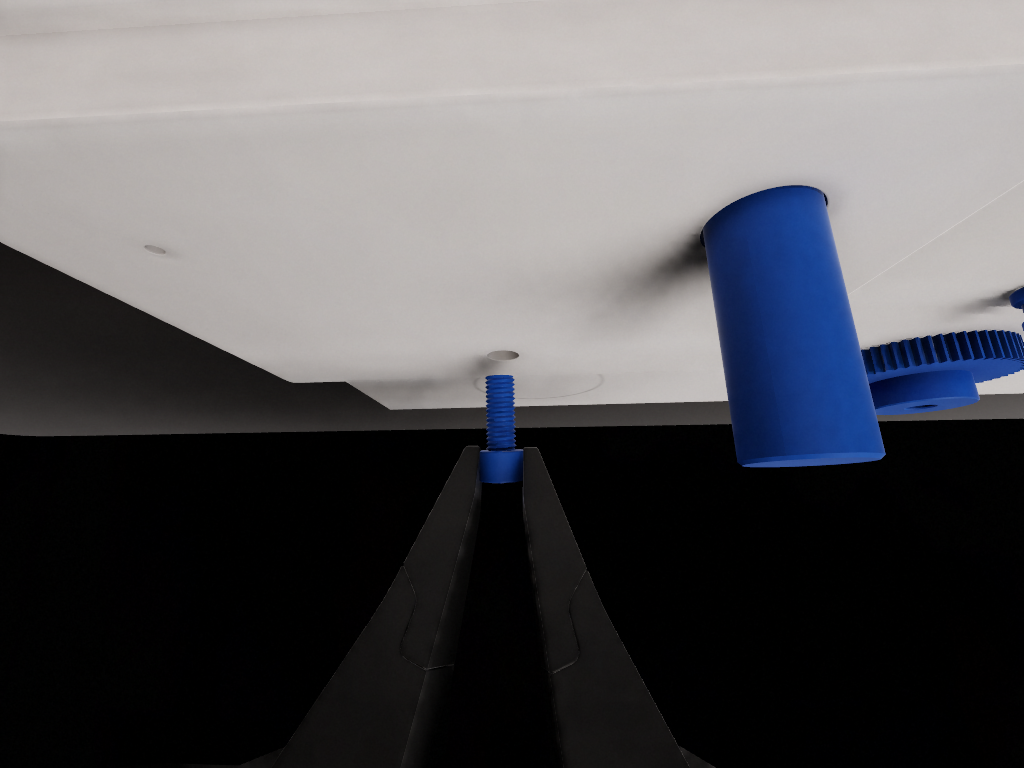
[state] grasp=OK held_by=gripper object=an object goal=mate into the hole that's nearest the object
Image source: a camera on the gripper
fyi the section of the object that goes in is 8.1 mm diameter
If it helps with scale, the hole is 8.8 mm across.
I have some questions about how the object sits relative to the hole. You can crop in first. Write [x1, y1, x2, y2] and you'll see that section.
[390, 310, 570, 490]
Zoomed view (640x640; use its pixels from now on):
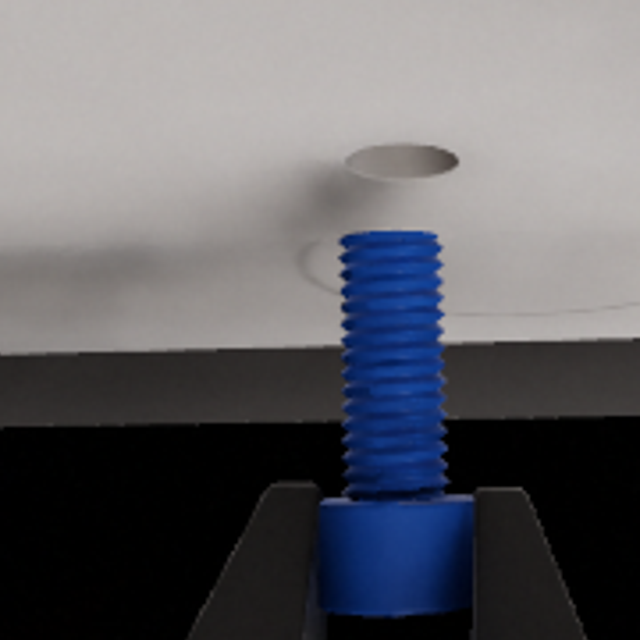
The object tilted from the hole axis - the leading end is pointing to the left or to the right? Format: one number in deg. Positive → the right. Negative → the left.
-1
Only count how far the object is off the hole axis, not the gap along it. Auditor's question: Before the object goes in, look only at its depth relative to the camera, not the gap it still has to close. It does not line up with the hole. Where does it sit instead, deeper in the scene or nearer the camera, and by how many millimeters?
Nearer the camera, 3 mm
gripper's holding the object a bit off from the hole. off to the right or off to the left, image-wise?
to the left
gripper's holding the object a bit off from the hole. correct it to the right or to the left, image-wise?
to the right
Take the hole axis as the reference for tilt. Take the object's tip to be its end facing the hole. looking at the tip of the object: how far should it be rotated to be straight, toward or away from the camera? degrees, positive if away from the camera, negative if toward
+9°
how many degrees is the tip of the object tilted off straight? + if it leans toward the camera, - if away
+9°
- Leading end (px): [390, 236]
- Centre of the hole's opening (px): [401, 163]
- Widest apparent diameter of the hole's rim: 111 px
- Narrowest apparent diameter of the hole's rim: 35 px
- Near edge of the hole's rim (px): [401, 145]
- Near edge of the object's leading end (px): [390, 230]
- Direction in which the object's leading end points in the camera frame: [-0.02, -0.99, 0.10]
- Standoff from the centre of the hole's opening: 7 mm
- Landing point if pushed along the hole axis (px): [390, 152]
